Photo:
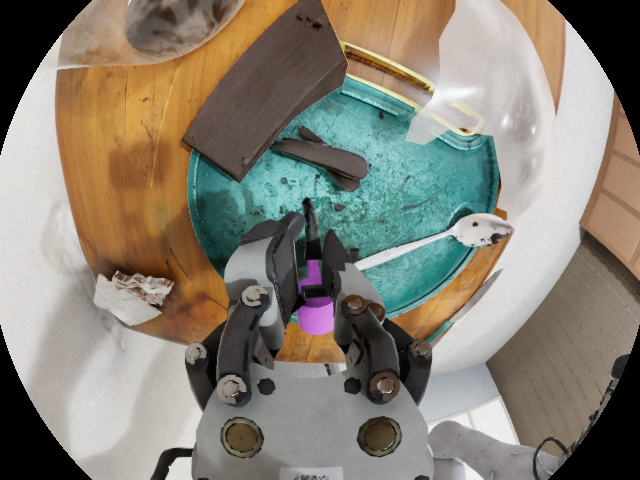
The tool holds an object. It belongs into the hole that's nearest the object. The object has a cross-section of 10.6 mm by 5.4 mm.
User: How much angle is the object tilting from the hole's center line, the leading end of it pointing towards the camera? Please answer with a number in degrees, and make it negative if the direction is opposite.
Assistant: -6
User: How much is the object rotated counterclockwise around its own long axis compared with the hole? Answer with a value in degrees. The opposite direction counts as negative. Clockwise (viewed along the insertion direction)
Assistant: -3
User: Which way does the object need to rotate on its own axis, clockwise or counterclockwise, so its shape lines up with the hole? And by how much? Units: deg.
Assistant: Counterclockwise, 3 degrees
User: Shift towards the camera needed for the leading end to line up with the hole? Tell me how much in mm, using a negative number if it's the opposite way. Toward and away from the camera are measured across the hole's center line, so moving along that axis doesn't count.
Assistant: +0.2
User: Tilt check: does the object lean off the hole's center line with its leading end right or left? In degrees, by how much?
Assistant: Right, 1 degree
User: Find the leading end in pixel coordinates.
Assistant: (313,258)
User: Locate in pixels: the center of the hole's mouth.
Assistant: (315,291)
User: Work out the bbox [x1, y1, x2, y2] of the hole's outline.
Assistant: [303, 284, 327, 297]
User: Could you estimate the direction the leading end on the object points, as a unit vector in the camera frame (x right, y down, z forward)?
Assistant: [0.05, 0.78, 0.62]
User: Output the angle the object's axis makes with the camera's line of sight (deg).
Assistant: 47 degrees
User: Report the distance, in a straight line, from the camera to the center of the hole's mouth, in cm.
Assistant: 15.3 cm
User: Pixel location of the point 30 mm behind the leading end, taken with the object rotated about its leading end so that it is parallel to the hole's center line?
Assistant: (310,212)
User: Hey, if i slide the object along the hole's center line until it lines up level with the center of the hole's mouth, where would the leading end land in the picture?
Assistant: (315,290)
